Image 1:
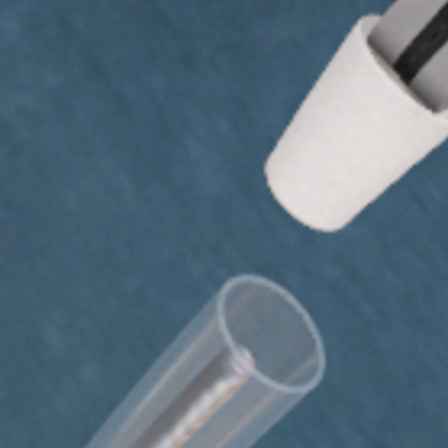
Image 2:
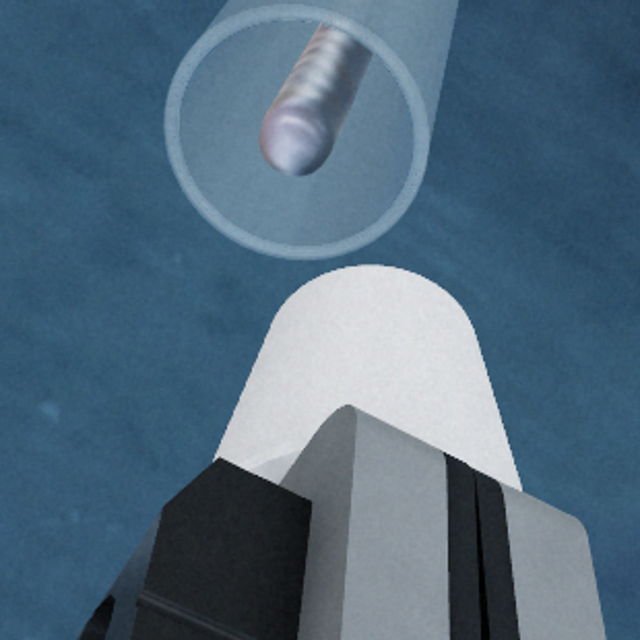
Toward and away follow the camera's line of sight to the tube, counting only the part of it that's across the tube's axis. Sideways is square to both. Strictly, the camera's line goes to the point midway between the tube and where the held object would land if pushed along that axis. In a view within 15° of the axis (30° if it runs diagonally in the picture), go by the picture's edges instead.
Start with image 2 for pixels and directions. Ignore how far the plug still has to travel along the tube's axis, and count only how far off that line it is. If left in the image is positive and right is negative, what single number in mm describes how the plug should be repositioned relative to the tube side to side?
+10.2 mm
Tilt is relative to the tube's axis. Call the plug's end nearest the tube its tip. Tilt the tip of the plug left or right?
Right
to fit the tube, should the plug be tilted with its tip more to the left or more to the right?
right
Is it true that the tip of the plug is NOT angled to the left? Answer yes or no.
no
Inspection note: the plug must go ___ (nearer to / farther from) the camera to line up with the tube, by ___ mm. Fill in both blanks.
Nearer to, 7.4 mm
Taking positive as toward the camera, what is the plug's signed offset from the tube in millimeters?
-7.4 mm
